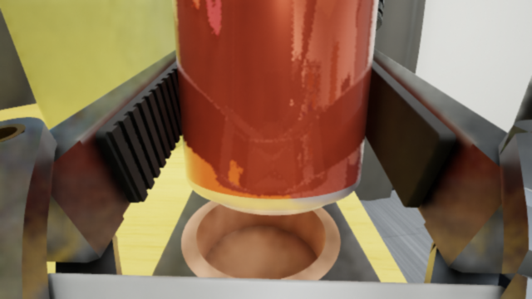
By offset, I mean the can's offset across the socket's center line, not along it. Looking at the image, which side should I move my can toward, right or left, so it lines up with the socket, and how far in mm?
Left, 4.7 mm

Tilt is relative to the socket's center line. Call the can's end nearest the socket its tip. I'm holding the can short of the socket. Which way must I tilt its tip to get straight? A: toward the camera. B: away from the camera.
B

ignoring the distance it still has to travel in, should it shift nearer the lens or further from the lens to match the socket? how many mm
further from the lens, 19.9 mm
